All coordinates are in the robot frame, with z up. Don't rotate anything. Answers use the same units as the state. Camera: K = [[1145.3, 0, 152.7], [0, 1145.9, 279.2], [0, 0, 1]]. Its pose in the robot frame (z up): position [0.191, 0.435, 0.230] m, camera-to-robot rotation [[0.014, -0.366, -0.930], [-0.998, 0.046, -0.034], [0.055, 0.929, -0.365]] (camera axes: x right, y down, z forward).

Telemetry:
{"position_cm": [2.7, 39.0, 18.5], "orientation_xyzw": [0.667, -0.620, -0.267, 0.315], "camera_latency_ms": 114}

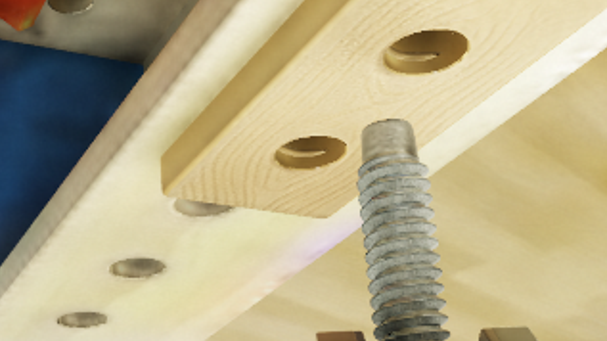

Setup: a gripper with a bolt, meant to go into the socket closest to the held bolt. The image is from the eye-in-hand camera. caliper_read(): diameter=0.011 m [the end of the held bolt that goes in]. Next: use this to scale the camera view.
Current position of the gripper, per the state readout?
[2.7, 39.0, 18.5]
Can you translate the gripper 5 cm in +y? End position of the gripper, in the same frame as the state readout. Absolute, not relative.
[2.7, 44.0, 18.5]
